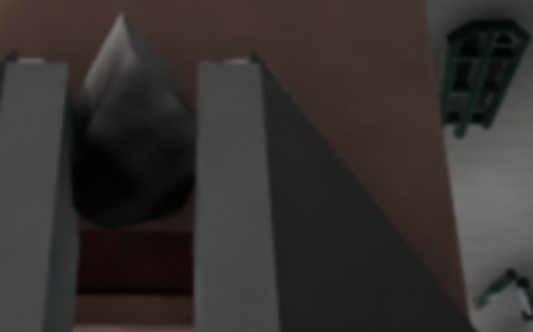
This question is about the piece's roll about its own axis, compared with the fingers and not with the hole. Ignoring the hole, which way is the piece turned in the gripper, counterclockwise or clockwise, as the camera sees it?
It's turned counterclockwise in the gripper.
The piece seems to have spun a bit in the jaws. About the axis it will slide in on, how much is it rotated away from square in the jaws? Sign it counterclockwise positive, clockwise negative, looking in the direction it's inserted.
11°
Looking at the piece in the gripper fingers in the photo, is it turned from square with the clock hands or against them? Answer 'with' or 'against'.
against
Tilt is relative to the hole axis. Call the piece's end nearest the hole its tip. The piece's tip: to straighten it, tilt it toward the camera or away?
Away, by 12°.
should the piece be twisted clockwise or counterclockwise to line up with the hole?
clockwise
